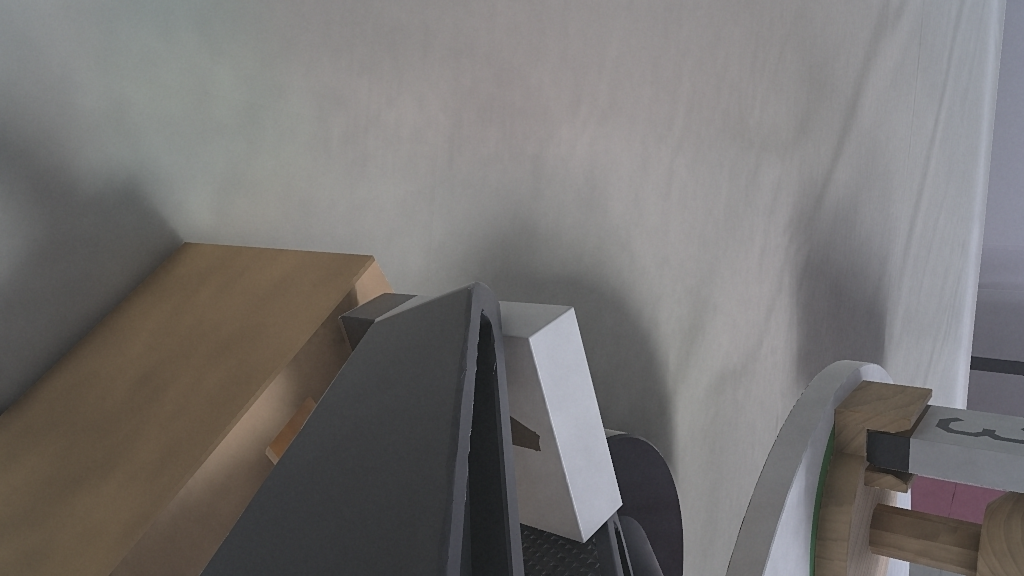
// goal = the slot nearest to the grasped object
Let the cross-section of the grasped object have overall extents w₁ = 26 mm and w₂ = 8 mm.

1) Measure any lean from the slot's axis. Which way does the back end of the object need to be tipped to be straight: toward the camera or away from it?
The back end needs to be tipped away from the camera.

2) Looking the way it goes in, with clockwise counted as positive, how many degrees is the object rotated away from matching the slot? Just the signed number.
+18

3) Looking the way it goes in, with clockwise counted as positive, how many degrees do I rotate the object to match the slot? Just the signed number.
-18

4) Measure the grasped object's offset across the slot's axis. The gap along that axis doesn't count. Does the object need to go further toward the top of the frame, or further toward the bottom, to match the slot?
Further toward the bottom

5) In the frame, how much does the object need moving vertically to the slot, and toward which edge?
14.5 mm, toward the bottom edge

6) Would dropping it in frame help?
Yes

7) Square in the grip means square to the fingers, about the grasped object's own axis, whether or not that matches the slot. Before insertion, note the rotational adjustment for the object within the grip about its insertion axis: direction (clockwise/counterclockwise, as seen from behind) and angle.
Counterclockwise, 17°

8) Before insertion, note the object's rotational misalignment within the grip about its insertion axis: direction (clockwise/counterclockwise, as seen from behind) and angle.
Clockwise, 17°
